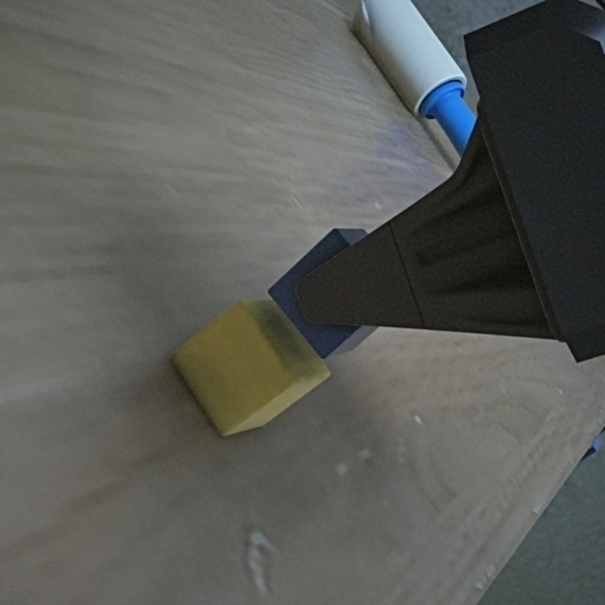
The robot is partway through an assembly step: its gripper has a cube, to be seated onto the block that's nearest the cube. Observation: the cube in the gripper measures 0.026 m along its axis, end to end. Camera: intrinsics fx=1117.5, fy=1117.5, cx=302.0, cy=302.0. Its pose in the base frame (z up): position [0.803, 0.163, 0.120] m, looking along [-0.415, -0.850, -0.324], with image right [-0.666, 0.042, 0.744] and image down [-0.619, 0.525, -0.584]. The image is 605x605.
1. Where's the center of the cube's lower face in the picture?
(309, 322)

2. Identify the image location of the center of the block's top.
(287, 337)

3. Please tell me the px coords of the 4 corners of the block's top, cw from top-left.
(239, 297), (281, 296), (333, 374), (295, 382)

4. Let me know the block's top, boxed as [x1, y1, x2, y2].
[239, 296, 333, 382]

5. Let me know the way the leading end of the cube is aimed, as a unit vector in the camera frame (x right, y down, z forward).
[-0.70, 0.65, 0.30]

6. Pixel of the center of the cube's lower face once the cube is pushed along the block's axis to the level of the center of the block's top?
(289, 338)

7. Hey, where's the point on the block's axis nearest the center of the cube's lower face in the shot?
(308, 321)

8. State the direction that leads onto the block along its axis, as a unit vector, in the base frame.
[0.00, 0.00, -1.00]

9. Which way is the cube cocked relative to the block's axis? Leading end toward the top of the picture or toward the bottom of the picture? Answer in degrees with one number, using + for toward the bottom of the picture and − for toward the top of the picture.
4

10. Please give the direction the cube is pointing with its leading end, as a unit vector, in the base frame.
[-0.06, 0.05, -1.00]

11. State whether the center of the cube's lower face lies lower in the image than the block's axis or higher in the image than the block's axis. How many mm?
0 mm

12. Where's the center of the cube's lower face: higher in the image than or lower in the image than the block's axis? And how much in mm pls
0 mm

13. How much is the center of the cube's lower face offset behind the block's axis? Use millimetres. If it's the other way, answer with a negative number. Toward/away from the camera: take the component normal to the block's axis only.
1

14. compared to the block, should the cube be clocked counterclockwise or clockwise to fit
clockwise

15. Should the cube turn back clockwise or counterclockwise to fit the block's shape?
clockwise
